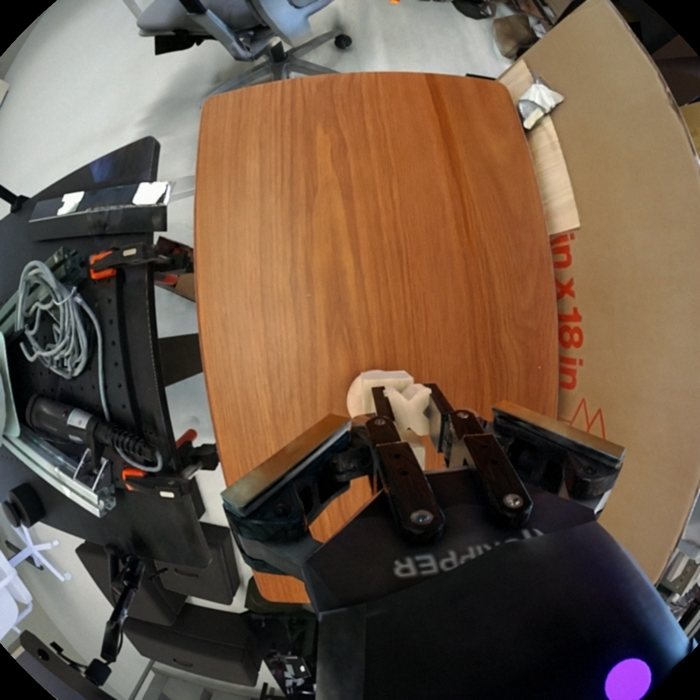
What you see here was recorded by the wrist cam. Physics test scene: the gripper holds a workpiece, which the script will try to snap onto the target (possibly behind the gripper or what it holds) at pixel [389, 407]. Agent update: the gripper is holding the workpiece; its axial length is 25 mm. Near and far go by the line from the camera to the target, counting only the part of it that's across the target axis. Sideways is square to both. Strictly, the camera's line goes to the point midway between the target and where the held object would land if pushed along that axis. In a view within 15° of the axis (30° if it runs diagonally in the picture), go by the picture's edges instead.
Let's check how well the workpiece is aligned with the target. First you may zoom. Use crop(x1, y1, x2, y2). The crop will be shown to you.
crop(360, 350, 480, 470)
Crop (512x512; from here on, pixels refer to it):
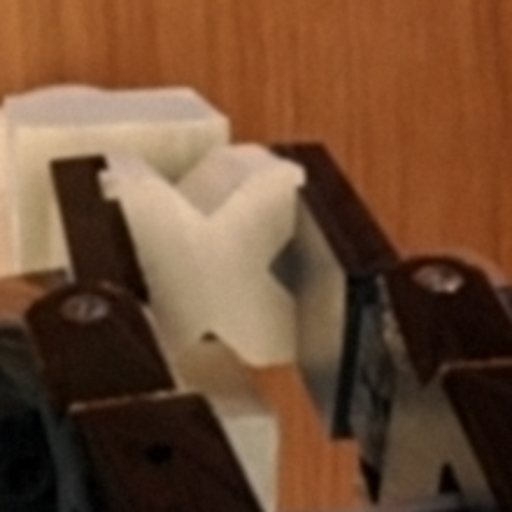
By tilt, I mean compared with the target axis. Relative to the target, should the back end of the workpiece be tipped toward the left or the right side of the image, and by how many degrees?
Toward the left side, 2.9 degrees
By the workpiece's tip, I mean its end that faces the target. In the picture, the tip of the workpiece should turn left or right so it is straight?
right
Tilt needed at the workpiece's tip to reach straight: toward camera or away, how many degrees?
Toward, 4.4°
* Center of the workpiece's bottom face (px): [173, 237]
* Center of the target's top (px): [125, 247]
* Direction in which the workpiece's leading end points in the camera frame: [-0.01, 0.00, 1.00]
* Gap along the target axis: 2.4 mm
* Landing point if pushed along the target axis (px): [171, 233]
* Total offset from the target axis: 6.6 mm
